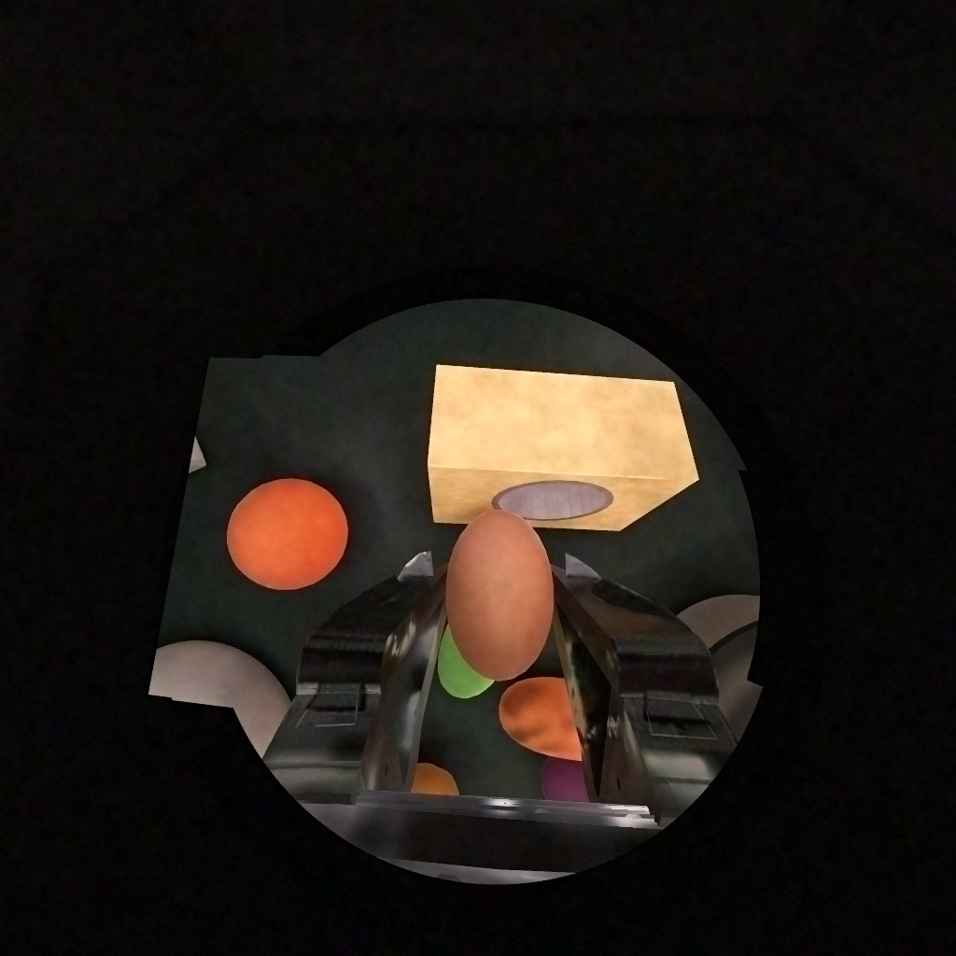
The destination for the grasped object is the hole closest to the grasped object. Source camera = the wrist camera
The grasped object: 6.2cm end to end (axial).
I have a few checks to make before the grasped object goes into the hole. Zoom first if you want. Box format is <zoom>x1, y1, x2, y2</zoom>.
<zoom>340, 410, 670, 740</zoom>
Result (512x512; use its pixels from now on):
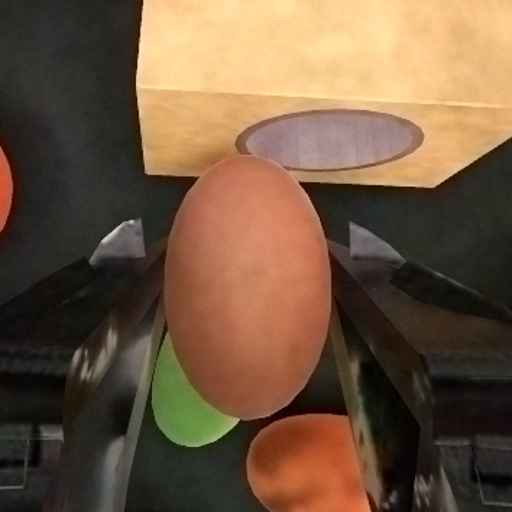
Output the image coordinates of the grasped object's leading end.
(247, 159)
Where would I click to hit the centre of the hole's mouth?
(327, 144)
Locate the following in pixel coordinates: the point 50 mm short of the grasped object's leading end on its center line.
(248, 359)
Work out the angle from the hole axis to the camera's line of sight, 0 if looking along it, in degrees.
69°
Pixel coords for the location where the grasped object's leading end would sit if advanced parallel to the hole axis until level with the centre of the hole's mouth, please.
(247, 145)
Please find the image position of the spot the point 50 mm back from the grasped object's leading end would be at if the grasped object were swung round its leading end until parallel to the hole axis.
(247, 361)
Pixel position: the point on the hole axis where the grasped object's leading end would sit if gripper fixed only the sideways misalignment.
(328, 158)
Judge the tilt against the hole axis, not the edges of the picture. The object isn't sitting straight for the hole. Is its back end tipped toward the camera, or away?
Toward
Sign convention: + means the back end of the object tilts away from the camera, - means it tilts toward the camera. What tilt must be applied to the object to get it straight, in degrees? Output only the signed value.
+6
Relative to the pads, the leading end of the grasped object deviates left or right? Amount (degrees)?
left, 1°
